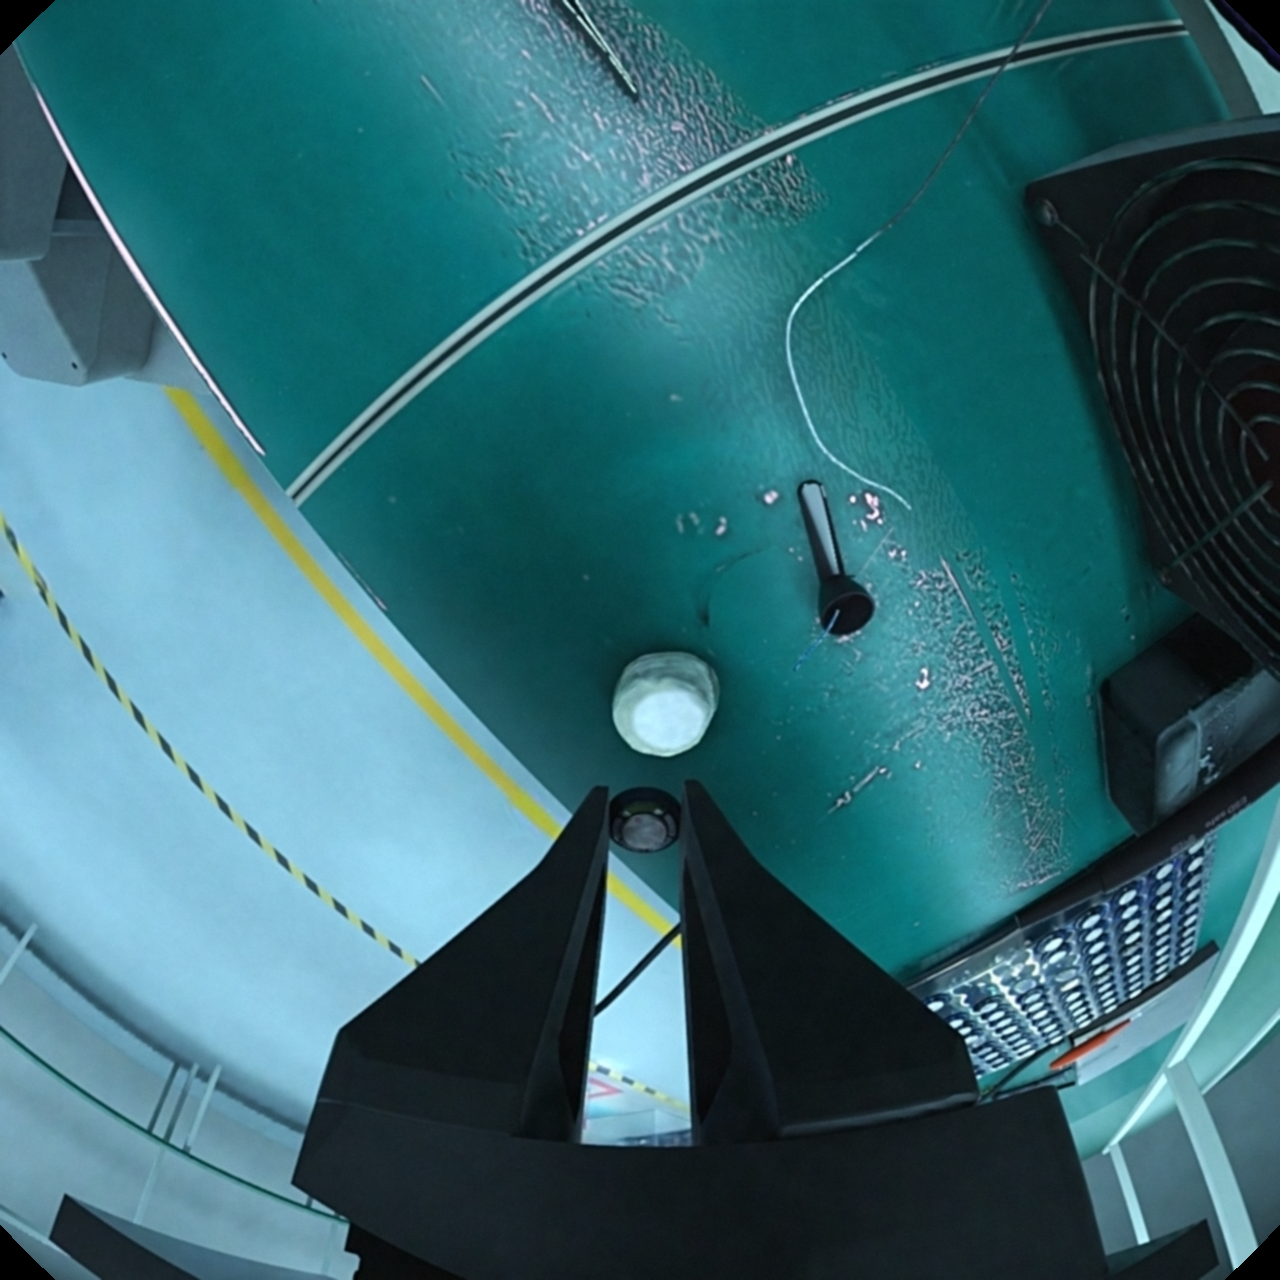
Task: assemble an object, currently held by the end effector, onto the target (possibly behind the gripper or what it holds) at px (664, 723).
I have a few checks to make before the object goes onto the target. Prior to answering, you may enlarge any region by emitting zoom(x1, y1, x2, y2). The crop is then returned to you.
zoom(560, 640, 800, 880)
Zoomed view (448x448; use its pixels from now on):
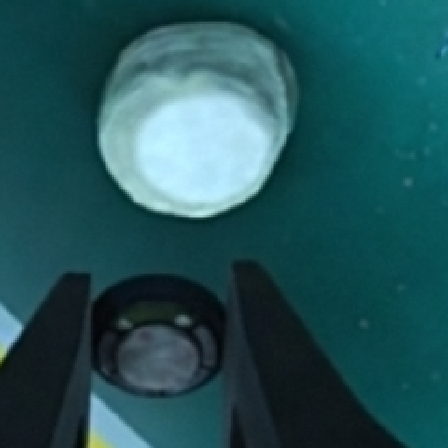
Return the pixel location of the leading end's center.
(157,329)
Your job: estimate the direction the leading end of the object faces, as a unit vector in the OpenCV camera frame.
[0.02, -0.42, 0.91]
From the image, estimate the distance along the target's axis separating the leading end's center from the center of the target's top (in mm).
30.1 mm
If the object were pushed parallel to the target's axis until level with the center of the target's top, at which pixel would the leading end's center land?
(159,165)
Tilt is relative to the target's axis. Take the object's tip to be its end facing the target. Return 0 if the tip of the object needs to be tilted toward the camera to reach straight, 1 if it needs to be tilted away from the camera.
0
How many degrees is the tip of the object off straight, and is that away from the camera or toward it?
3°, away from the camera
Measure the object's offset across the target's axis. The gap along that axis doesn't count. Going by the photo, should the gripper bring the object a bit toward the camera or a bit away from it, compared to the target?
A bit toward the camera, 1.5 mm.
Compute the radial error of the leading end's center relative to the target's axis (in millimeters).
4.9 mm
